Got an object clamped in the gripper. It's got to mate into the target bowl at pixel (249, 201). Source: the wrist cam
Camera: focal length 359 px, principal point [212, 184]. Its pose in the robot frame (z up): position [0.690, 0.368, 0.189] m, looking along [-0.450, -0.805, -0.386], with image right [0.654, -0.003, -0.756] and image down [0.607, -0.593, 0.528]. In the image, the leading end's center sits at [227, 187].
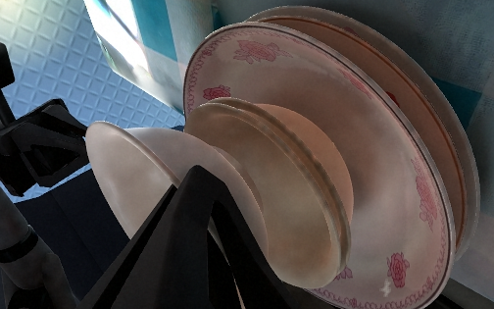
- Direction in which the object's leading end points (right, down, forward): [0.73, -0.52, 0.44]
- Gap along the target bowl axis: 11 mm
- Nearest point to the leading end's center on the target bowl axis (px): [234, 212]
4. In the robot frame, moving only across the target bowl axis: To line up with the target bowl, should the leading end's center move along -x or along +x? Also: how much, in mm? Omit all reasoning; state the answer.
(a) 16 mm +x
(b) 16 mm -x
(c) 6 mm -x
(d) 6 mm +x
d
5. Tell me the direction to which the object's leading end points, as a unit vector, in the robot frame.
[-0.04, -0.05, -1.00]
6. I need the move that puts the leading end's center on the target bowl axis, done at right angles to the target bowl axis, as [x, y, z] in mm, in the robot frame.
[6.4, -15.4, 0.0]
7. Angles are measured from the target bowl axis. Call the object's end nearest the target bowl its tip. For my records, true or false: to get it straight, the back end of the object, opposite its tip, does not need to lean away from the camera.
False
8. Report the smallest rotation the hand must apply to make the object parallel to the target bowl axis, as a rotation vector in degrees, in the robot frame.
[3, -2, 0]
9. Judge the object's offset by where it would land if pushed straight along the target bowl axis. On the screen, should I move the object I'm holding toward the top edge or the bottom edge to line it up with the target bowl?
bottom
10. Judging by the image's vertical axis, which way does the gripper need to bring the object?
Down
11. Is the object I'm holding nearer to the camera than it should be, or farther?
It's nearer than it should be.
